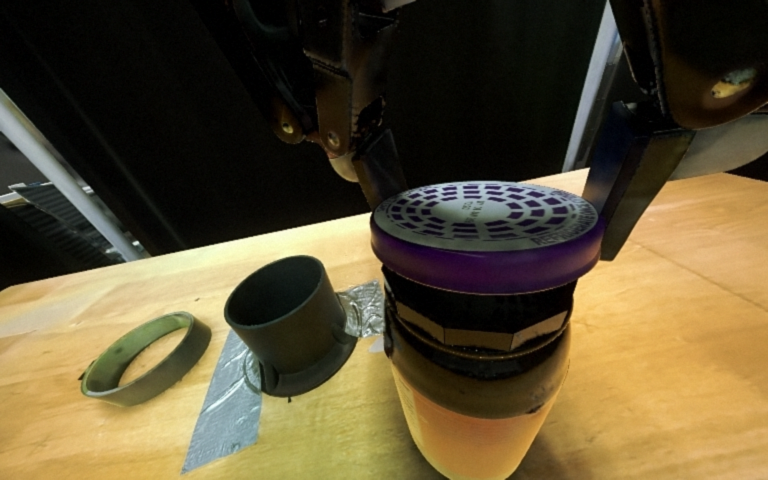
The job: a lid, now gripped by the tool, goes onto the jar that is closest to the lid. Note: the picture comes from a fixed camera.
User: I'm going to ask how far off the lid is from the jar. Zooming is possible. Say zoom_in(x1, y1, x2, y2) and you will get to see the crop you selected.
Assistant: zoom_in(270, 70, 680, 480)
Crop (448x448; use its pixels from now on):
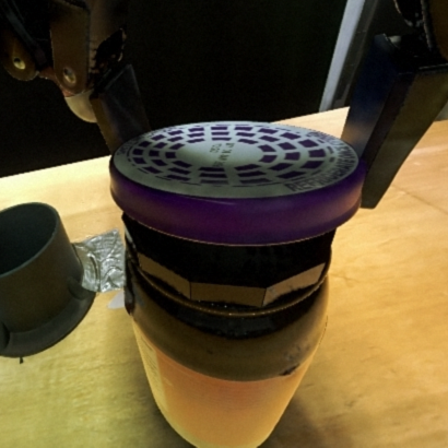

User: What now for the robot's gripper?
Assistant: Tilt the lid's top 8.4° toward the camera, pivoting on its leading end. Shift the lid 4.4 mm toward the camera. Then guide it straight on.

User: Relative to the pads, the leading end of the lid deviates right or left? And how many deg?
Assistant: 0.4° left
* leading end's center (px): [216, 175]
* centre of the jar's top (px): [216, 201]
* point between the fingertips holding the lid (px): [224, 183]
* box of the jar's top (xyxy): [121, 155, 337, 286]
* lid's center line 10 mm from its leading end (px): [217, 145]
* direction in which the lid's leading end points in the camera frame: [0.12, 0.89, 0.44]
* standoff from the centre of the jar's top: 6.7 mm
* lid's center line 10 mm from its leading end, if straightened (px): [217, 147]
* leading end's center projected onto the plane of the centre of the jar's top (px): [215, 193]
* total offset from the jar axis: 4.4 mm
